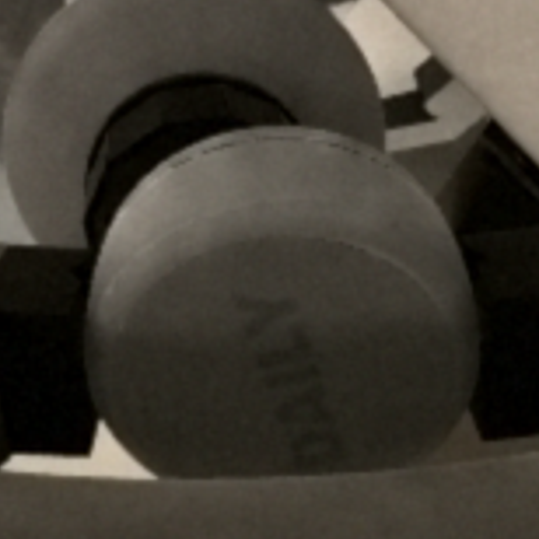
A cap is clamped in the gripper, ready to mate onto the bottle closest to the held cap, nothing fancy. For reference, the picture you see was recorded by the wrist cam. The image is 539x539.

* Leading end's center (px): (278, 289)
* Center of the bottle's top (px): (211, 234)
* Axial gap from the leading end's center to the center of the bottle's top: 0.0203 m
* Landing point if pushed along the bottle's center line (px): (255, 215)
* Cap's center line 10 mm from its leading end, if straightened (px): (294, 336)
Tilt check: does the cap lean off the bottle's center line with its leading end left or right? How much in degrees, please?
7.1° right
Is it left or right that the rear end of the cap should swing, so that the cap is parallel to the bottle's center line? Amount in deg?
7.1° right
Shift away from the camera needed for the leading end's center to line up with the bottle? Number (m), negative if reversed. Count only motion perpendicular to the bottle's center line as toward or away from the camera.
0.0013
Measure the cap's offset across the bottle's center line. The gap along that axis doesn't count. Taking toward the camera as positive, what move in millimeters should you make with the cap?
-1.3 mm
